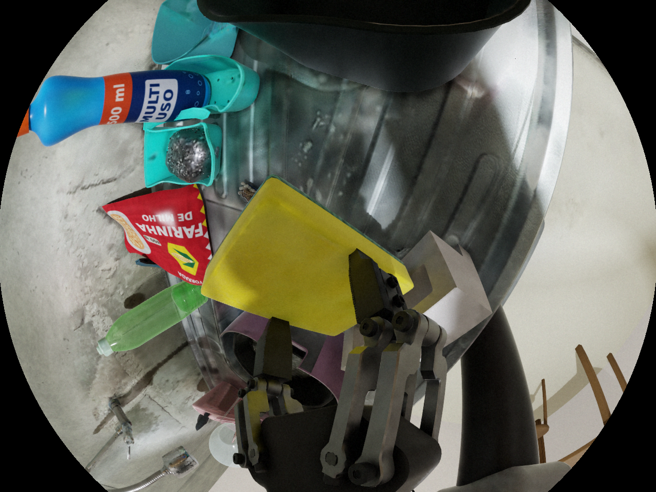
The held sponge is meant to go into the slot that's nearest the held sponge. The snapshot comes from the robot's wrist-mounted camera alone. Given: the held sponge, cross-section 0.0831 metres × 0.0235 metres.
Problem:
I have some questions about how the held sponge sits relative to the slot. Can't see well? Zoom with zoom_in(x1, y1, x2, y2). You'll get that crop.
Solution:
zoom_in(180, 90, 540, 450)
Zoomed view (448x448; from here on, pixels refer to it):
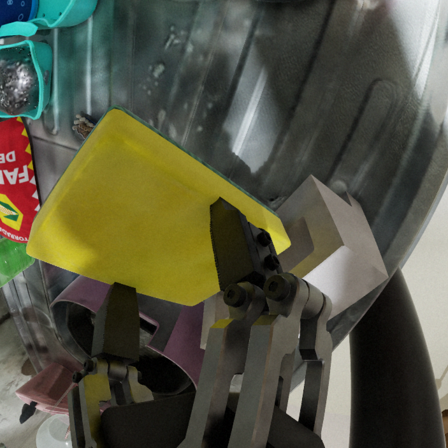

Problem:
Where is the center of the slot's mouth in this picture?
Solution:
[257, 276]

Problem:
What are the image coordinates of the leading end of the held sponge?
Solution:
[234, 265]

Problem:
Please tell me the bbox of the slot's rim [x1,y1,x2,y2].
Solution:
[214, 215, 315, 326]

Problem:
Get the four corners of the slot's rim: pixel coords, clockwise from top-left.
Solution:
[216, 293], [303, 215], [315, 249], [214, 326]

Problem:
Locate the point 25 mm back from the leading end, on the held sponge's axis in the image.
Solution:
[207, 254]

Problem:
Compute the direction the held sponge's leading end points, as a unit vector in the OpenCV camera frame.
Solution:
[0.73, 0.42, 0.54]

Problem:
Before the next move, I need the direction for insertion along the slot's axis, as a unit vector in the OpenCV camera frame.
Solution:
[0.85, 0.49, 0.19]

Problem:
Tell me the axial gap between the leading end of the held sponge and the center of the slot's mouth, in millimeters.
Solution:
11

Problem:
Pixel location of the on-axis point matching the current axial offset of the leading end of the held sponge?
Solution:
[243, 269]

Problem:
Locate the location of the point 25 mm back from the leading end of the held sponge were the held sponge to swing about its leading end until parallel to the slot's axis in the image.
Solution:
[201, 248]

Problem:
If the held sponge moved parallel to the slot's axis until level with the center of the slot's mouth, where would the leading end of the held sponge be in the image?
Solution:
[247, 271]

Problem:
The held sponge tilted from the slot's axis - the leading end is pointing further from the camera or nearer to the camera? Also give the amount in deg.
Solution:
21° further

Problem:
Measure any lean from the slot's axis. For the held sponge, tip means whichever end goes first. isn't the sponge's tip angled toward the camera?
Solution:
no

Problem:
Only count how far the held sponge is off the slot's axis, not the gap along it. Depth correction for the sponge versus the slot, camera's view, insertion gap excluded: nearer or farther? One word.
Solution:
nearer

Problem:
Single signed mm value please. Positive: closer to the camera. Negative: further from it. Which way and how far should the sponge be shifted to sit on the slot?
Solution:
14

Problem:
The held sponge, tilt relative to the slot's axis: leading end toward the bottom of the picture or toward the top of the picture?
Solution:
up

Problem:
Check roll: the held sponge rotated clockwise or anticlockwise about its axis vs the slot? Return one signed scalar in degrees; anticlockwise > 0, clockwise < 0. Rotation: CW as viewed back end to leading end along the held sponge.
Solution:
1

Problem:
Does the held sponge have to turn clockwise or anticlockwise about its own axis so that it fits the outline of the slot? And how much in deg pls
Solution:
1° clockwise
